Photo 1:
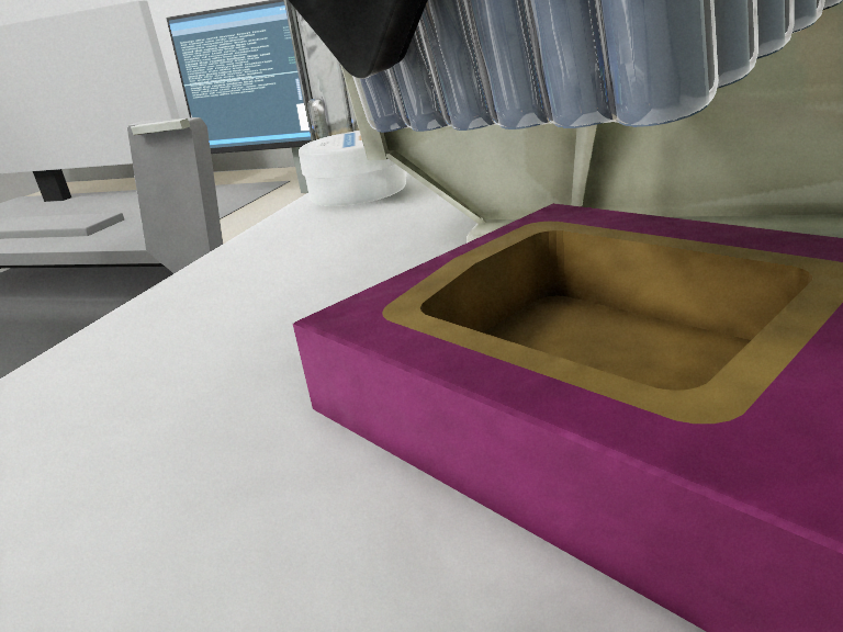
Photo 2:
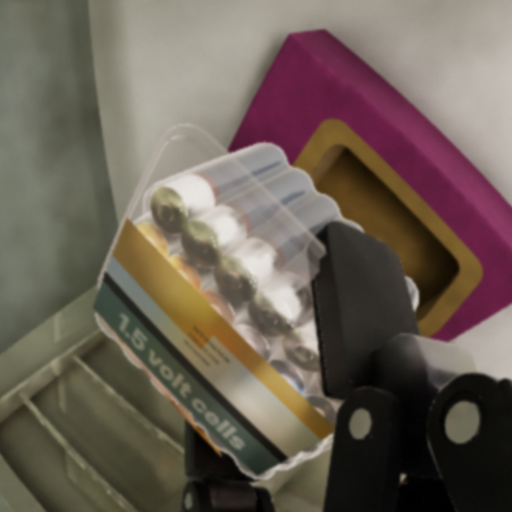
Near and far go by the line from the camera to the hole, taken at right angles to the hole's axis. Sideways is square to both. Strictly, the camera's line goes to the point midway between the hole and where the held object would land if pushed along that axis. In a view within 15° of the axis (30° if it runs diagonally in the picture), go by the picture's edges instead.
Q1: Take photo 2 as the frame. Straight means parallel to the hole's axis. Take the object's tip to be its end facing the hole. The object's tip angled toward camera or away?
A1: away

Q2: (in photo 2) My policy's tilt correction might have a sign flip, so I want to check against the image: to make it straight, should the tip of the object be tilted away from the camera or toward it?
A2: The tip should be tilted toward the camera.

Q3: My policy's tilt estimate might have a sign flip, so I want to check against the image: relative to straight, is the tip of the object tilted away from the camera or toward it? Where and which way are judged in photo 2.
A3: The tip is tilted away from the camera.

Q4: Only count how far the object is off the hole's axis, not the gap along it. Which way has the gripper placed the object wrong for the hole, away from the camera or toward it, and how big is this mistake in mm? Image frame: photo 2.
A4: Toward the camera, 16.1 mm.

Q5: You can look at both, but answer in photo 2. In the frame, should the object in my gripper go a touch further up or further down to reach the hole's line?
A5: down

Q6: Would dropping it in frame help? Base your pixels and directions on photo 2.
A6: Yes
